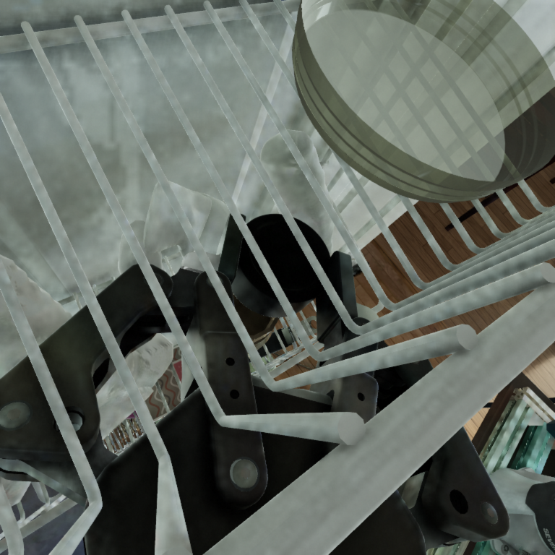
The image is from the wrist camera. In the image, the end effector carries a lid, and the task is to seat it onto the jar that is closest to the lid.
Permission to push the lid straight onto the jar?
Not yet. Swing the lid's rear end 5° left and 6° down in the image, pivoting on its bottom. Move the lid 9 mm left and 9 mm down in the image. Then guide it straight on.
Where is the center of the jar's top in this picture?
(245, 301)
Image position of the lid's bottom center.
(271, 274)
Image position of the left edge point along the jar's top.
(206, 298)
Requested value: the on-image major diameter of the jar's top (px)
77 px
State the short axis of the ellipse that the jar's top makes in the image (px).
72 px
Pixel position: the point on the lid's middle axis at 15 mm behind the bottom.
(283, 258)
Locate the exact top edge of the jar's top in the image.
(246, 265)
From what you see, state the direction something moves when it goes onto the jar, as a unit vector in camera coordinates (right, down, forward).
[-0.27, 0.35, 0.90]
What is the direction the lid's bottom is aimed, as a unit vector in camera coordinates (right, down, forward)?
[-0.35, 0.44, 0.82]
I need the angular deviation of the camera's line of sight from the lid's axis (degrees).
34°
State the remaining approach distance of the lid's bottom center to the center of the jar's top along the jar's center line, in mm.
18 mm
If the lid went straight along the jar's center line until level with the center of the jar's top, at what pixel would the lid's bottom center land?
(262, 286)
